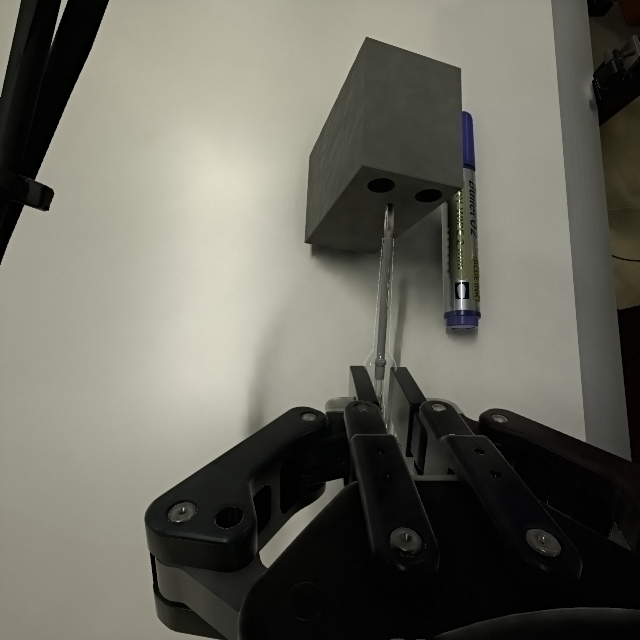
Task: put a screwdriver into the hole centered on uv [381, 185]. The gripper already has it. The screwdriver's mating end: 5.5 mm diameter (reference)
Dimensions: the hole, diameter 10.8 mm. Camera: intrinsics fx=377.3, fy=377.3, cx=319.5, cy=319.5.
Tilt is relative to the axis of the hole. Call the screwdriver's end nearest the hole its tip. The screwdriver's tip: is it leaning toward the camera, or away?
toward
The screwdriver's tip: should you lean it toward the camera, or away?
away
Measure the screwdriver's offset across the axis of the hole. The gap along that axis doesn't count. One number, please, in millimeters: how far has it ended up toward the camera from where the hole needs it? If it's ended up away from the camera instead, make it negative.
-7 mm
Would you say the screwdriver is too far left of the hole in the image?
No
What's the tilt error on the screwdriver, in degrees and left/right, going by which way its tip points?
3° right
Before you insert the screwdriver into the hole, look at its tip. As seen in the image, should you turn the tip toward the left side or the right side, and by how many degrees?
The left side, 3 degrees
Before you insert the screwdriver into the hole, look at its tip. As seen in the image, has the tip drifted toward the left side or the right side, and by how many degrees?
The right side, 3 degrees
